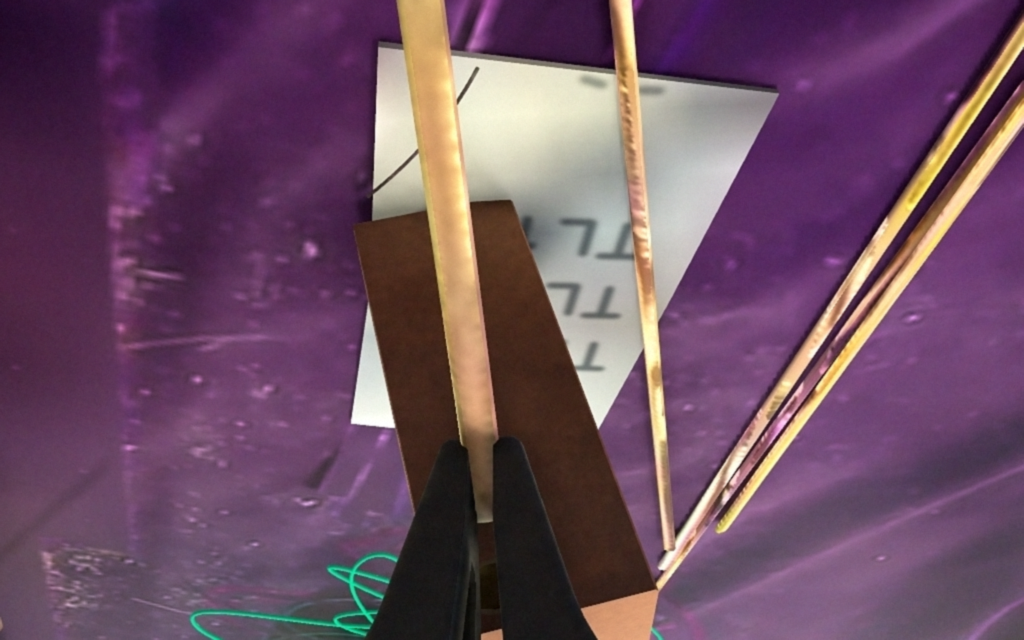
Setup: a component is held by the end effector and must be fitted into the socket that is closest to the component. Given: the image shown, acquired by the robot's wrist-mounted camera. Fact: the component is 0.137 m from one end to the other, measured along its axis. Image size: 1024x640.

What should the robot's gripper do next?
Tilt the component's back end 3° nearer to the camera, pivoting on its leading end. Shift the component 2.2 mm nearer to the camera. Then push it straight in.
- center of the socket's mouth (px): [495, 585]
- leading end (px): [489, 513]
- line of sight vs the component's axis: 33°
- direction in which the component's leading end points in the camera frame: [0.06, 0.68, 0.73]
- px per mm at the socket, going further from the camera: 6.2
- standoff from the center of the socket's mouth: 17.9 mm
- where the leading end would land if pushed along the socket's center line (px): [494, 572]
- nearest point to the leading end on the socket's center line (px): [490, 527]
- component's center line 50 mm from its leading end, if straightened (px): [468, 265]
